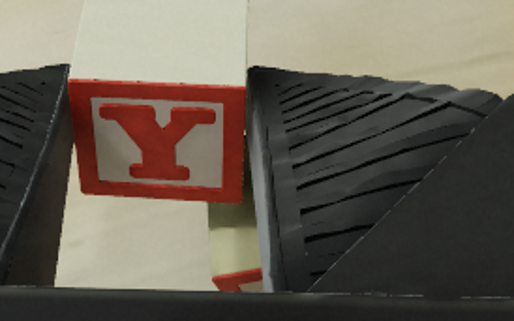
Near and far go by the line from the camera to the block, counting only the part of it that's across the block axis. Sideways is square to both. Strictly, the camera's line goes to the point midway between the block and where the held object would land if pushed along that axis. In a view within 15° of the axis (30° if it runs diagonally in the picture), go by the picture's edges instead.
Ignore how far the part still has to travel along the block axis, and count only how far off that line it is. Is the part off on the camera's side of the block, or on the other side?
the other side
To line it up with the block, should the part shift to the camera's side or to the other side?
the camera's side
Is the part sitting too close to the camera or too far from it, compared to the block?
Too far
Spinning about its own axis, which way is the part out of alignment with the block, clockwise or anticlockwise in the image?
It's out clockwise.
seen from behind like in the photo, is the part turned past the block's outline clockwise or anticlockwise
clockwise
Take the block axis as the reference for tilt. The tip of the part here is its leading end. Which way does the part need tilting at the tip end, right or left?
Right
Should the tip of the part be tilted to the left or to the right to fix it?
The tip should be tilted to the right.
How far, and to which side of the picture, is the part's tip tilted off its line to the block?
22° to the left
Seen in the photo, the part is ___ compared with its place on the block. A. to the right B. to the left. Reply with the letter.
B
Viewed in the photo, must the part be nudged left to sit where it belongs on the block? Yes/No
No
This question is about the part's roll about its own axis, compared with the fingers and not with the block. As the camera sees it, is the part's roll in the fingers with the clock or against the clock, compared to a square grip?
with the clock
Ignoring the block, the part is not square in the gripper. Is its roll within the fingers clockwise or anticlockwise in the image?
Clockwise
